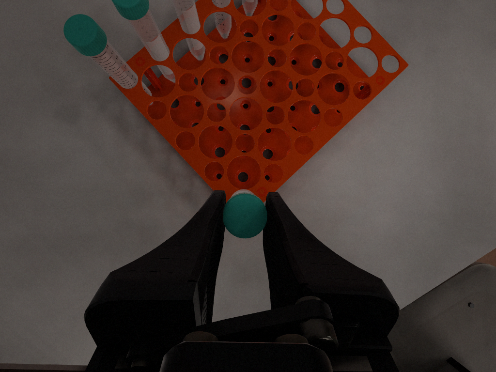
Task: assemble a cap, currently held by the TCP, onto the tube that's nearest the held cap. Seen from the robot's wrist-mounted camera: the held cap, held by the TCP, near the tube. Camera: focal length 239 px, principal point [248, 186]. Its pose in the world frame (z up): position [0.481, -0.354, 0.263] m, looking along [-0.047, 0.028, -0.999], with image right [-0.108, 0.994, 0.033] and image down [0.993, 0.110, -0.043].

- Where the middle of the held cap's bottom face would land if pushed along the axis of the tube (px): [243, 210]
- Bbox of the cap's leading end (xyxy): [223, 192, 266, 235]
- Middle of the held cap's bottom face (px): [244, 214]
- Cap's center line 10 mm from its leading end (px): [245, 216]

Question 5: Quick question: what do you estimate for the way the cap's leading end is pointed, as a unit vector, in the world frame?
[-0.01, 0.01, -1.00]
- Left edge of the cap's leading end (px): [223, 214]
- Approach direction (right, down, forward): [-0.03, 0.04, 1.00]

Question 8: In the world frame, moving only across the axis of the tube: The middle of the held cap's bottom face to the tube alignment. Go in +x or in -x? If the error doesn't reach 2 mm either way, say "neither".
-x
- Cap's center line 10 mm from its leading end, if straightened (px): [245, 215]
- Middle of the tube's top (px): [243, 203]
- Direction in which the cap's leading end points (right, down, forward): [-0.02, 0.03, 1.00]

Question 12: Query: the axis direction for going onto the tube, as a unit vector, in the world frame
[0.00, 0.00, -1.00]

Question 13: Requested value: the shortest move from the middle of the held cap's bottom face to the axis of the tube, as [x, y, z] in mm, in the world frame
[-4.5, -0.7, 0.0]
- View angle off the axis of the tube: 2°

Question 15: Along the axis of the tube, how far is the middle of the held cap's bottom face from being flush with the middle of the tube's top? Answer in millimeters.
Hard to tell from nearly end-on: probably 15 to 31 mm. A side view would help.

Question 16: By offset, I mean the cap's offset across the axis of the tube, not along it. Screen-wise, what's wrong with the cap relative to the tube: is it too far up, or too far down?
It's too far down on the screen.

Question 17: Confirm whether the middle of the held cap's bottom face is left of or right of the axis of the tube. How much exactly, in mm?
Right, 0.2 mm
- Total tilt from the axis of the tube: 1°
